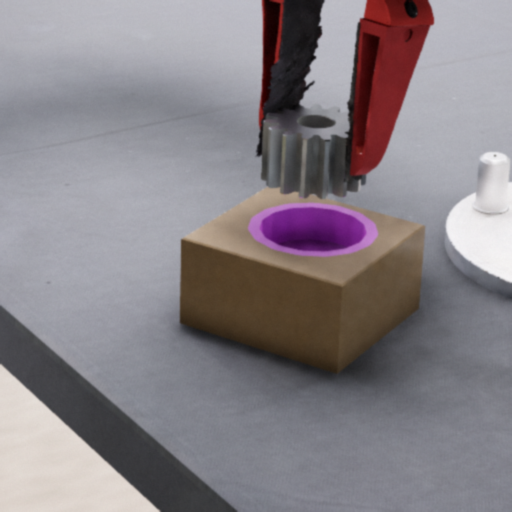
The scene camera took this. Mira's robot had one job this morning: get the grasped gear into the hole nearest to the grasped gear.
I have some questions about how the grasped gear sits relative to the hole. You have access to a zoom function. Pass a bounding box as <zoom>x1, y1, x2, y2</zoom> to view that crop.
<zoom>160, 70, 420, 330</zoom>
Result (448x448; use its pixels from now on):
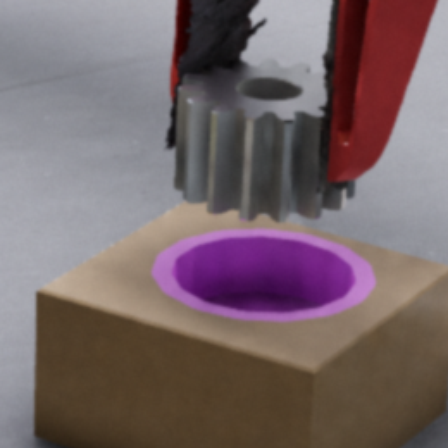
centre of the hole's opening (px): [263, 273]
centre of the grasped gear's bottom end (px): [264, 189]
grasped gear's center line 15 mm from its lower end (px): [267, 129]
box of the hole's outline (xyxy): [171, 236, 354, 312]
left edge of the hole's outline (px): [171, 269]
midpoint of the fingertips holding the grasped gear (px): [258, 151]
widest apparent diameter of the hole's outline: 183 px
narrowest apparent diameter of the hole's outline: 75 px
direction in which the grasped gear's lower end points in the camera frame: [-0.04, 0.91, 0.41]
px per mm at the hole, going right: 4.2
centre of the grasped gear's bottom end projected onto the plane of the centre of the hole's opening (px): [259, 285]

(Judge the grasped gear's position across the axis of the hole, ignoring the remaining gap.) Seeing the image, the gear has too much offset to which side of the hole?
The left

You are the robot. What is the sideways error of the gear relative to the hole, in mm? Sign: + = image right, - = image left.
-1.0 mm

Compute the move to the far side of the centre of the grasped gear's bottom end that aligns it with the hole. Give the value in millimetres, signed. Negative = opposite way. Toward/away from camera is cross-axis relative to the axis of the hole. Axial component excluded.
7.0

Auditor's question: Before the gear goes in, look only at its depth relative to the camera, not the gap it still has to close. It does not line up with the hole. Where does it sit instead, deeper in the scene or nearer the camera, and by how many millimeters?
Nearer the camera, 7.0 mm

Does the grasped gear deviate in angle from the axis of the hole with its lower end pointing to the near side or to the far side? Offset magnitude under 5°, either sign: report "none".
none

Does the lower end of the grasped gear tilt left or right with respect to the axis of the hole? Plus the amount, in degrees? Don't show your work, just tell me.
0°
